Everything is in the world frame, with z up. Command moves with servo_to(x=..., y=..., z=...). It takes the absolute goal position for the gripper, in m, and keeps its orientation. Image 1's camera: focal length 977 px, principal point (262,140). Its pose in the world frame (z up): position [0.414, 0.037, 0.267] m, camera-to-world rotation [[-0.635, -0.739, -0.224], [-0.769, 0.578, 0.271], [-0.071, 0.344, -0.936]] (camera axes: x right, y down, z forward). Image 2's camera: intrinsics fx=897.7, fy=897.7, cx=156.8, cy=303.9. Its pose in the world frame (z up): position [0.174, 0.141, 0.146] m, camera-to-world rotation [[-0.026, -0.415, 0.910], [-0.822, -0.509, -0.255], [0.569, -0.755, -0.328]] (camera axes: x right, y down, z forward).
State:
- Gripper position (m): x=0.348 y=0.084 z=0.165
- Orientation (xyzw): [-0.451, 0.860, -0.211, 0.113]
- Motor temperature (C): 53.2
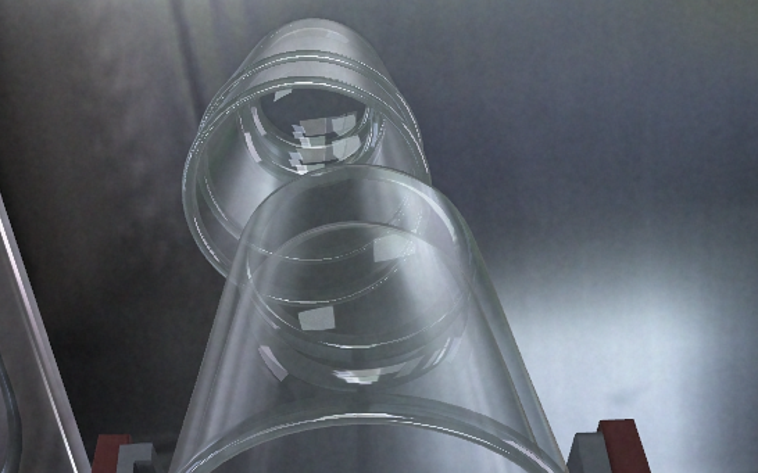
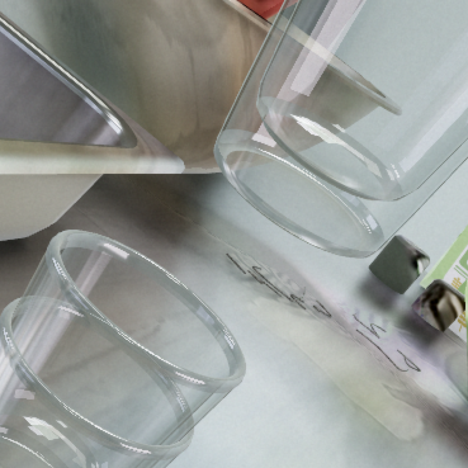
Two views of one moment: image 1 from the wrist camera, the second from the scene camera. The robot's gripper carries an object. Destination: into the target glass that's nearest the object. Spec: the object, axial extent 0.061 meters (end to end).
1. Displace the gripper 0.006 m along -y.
servo_to(x=0.348, y=0.078, z=0.165)
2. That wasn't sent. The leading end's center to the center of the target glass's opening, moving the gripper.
servo_to(x=0.350, y=0.094, z=0.129)
